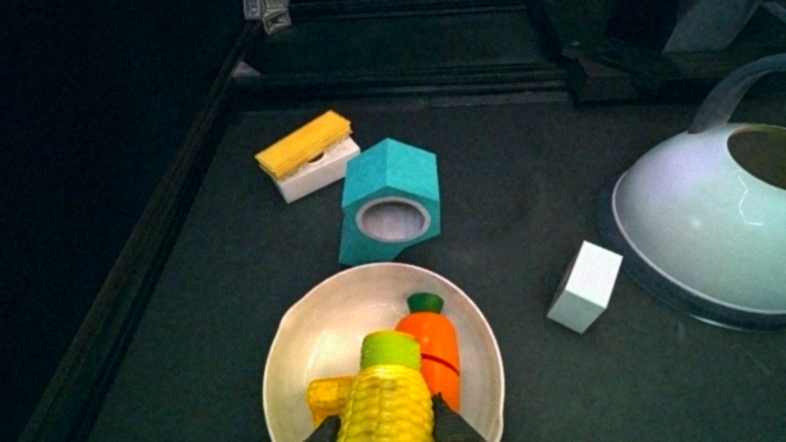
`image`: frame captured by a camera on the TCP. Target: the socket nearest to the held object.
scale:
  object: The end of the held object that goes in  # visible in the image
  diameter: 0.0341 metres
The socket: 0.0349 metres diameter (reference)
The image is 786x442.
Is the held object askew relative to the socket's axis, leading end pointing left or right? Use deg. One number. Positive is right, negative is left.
1

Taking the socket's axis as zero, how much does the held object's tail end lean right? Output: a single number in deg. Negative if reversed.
-1

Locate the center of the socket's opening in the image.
[393, 221]

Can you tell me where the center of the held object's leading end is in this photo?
[391, 341]

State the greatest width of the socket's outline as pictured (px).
63 px

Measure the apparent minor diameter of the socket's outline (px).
38 px

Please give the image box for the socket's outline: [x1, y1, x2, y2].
[361, 201, 424, 239]

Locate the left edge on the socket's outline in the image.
[361, 221]

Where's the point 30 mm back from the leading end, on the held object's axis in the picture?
[388, 418]

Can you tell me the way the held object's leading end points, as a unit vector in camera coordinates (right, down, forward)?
[0.03, -0.78, 0.63]

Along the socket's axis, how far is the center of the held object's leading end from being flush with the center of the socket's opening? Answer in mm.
67.6 mm

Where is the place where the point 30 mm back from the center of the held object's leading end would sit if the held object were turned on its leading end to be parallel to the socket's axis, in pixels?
[390, 418]

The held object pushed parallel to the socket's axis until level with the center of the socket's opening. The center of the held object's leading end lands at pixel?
[392, 218]
